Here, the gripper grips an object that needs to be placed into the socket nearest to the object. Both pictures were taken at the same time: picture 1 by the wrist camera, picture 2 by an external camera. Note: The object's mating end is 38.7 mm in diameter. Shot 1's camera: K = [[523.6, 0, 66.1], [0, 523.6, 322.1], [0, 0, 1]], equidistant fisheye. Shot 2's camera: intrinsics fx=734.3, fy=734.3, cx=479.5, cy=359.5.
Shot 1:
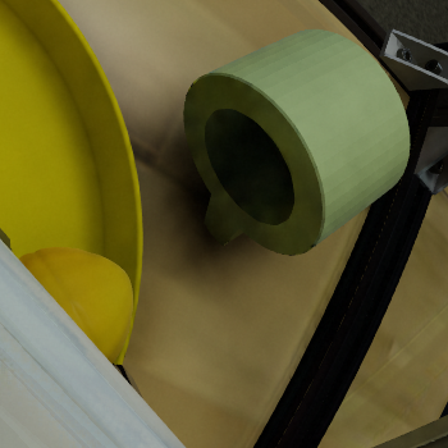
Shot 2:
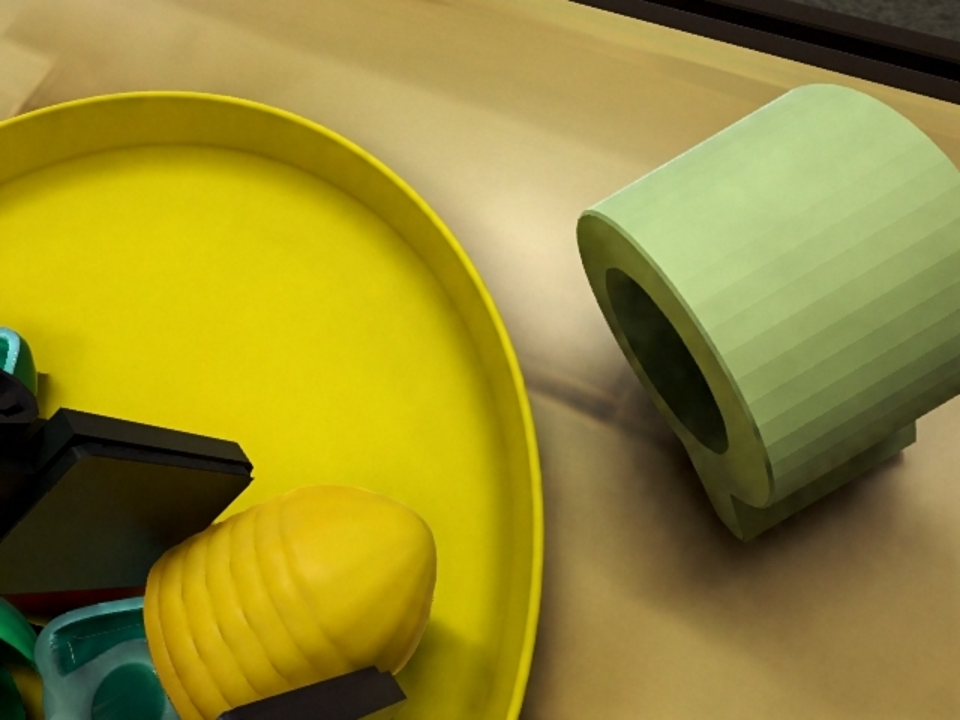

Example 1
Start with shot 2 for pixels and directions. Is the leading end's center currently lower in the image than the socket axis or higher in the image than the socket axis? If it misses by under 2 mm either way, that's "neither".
Lower
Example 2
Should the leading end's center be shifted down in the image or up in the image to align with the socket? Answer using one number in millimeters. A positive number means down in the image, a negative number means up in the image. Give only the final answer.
-4.4
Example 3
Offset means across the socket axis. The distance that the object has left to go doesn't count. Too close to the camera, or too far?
Too close.
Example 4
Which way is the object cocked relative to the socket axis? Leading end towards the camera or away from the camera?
Towards
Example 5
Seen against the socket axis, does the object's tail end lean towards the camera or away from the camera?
Away
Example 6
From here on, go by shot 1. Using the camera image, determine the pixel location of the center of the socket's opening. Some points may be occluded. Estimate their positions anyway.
[247, 168]
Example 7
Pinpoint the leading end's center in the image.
[126, 275]
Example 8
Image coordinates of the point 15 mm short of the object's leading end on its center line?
[78, 305]
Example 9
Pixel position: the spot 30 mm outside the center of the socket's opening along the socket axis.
[170, 215]
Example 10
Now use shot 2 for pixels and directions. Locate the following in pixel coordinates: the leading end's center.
[427, 528]
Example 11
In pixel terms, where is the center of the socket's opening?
[662, 360]
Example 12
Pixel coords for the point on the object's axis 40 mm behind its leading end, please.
[235, 647]
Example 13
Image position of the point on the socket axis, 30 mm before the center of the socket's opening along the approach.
[521, 443]
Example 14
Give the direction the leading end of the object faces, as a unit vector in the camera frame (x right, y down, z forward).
[0.84, -0.53, -0.06]
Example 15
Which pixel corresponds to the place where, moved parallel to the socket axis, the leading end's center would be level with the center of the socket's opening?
[683, 377]
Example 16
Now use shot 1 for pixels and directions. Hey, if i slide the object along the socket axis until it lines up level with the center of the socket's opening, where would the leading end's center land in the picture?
[265, 186]
